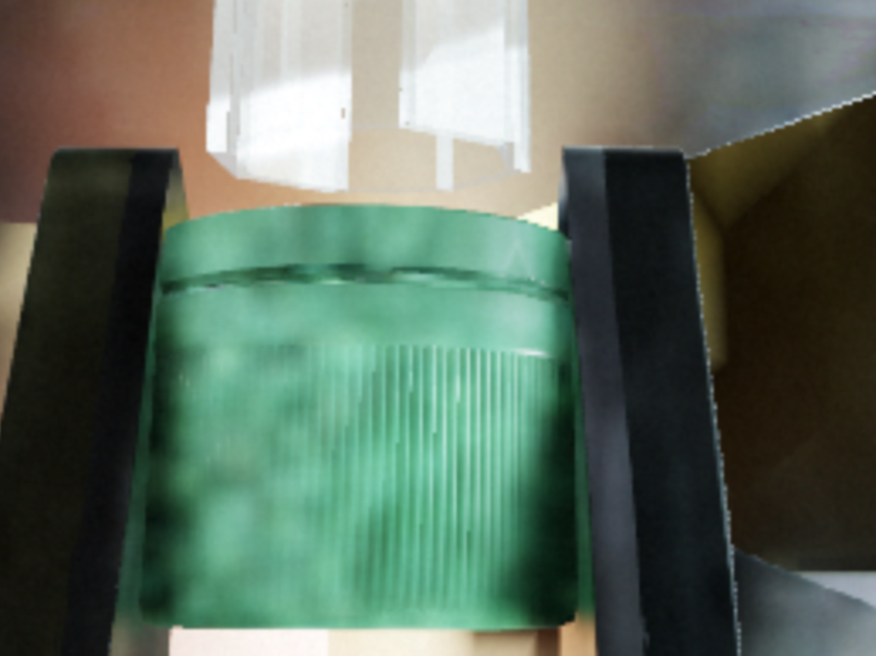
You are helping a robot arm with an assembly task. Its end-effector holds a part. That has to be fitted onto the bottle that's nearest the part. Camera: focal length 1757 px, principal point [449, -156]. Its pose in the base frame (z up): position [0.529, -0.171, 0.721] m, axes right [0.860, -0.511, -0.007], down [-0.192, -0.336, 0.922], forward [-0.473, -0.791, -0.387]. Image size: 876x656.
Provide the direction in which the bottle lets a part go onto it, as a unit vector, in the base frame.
[0.00, 0.00, -1.00]
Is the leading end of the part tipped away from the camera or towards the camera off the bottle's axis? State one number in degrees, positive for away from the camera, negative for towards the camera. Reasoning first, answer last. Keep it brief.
If it were straight, the part would be seen about 80° from end-on
It's seen about 80° from end-on
Its rear end leans 80 - 80 = 0°
Final answer: 0
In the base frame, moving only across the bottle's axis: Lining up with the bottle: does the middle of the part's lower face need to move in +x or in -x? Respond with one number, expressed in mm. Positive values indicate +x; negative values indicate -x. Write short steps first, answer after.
Move right ≈ 0.3 mm, along [0.83, -0.55, 0.00]
Move away from the camera ≈ 2.7 mm, along [-0.55, -0.83, 0.00]
x: 0.3 × 0.83 + 2.7 × -0.55 = -1.2 mm
Final answer: -1.2
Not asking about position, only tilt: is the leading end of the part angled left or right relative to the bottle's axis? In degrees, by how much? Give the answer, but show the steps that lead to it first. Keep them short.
Leading end at [365, 244]
20 mm back along its center line: [357, 606]
If it were straight, that would be at [356, 606]
The difference has a component of 0.6 px right
At about 17.93 px/mm, that's 0.6 / 17.93 = 0.0 mm
Its rear end leans asin(0.0 / 20) = 0° that way
Final answer: 0°
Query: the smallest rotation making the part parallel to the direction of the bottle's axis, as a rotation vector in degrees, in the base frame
[0, 0, 0]
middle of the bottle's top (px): [371, 161]
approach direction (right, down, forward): [0.01, -0.92, 0.39]
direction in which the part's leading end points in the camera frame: [0.00, -0.92, 0.39]
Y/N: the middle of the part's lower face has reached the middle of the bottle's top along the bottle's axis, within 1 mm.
no
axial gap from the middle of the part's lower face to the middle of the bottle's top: 5.7 mm
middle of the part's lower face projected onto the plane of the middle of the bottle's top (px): [367, 151]
